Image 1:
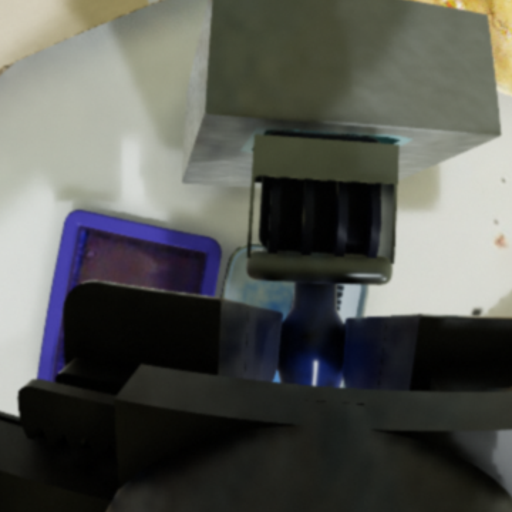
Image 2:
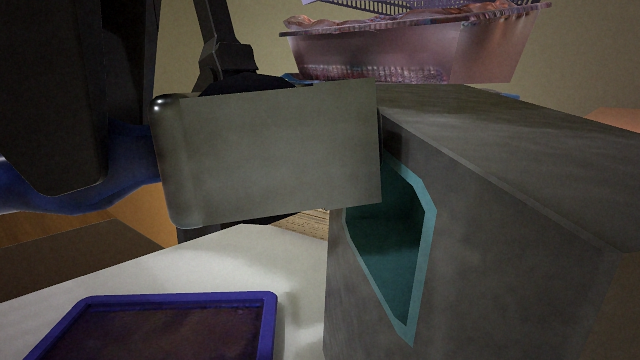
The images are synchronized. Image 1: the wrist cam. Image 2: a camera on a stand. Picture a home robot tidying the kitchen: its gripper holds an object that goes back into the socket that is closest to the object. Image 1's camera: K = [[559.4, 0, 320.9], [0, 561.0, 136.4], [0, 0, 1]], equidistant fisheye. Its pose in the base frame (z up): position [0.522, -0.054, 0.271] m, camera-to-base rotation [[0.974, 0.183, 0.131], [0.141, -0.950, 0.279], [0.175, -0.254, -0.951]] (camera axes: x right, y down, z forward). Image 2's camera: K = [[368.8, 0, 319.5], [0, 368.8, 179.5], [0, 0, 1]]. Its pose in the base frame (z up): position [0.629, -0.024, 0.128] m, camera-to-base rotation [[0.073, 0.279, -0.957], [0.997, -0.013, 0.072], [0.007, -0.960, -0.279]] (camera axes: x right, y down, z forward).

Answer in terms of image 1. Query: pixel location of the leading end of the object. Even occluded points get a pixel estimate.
(323, 135)

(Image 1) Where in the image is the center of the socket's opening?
(323, 145)

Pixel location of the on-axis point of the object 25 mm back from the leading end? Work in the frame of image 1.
(318, 221)

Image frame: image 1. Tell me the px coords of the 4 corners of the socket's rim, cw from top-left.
(268, 128), (404, 138), (367, 159), (249, 151)

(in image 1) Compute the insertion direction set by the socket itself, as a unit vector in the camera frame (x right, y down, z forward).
[-0.01, -0.97, 0.26]

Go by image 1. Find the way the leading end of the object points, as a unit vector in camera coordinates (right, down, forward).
[0.05, -0.98, 0.17]

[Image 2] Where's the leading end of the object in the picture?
(362, 129)

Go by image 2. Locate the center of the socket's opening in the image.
(374, 217)

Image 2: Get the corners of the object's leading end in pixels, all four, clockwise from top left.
(344, 97), (384, 100), (388, 173), (347, 148)

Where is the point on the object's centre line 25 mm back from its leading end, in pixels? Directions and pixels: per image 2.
(255, 141)

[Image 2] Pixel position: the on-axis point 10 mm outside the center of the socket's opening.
(334, 221)

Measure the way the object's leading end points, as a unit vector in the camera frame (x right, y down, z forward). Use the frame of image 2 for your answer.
[0.98, -0.13, 0.15]

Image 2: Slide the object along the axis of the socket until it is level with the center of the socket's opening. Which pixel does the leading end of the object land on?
(372, 129)

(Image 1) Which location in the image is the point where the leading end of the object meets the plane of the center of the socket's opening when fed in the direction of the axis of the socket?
(323, 127)

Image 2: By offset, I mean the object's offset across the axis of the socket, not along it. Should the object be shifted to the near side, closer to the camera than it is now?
No

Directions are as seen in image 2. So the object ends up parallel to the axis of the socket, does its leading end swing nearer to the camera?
No

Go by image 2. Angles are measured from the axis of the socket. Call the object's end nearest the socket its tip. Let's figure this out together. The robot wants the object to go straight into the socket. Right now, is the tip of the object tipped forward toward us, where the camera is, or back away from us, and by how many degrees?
Forward toward us, 4 degrees.

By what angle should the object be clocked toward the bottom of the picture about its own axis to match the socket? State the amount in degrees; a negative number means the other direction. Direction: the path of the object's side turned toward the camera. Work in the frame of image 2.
10

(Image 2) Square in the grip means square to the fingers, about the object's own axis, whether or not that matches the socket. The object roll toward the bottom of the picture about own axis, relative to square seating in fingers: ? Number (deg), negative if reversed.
6

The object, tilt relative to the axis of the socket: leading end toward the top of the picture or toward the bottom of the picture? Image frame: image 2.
Up

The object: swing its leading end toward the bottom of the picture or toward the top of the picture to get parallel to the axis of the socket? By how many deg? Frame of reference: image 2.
4 degrees down

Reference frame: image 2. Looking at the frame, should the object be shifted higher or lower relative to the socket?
Lower

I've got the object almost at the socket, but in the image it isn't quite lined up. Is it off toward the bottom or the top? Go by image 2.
top
